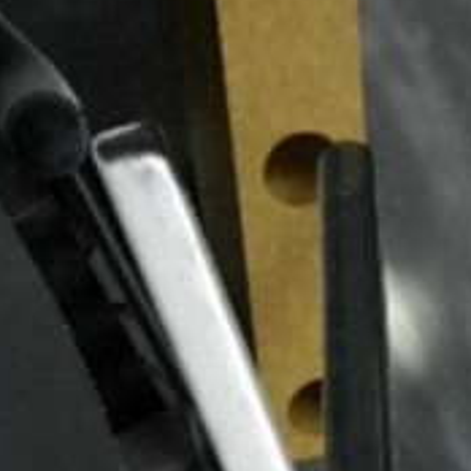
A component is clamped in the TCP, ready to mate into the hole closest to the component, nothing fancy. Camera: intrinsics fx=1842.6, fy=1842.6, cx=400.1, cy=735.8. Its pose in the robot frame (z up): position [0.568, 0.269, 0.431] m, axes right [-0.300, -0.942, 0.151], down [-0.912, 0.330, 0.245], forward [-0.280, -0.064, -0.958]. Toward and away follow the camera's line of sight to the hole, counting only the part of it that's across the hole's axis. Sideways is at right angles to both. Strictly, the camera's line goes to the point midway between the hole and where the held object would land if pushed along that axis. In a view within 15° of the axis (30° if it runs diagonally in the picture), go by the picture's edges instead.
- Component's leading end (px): (348, 167)
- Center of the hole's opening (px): (302, 169)
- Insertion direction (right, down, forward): [-0.29, -0.71, 0.64]
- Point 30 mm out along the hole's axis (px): (351, 265)
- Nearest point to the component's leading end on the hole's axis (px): (306, 177)
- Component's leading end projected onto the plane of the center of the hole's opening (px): (344, 159)
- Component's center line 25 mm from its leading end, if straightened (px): (390, 246)

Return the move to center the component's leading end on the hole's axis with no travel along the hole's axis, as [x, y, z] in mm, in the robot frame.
[0.5, 7.4, 0.3]

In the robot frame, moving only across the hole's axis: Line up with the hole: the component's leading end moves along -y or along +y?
+y

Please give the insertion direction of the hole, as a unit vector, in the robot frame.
[0.55, 0.00, -0.83]

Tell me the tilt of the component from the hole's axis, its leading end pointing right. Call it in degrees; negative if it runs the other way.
+13

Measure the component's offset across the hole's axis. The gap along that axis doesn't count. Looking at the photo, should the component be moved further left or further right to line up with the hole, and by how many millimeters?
Further left, 7.0 mm

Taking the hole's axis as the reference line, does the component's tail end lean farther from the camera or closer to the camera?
Closer

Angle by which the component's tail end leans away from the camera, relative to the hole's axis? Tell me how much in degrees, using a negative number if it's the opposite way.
-7
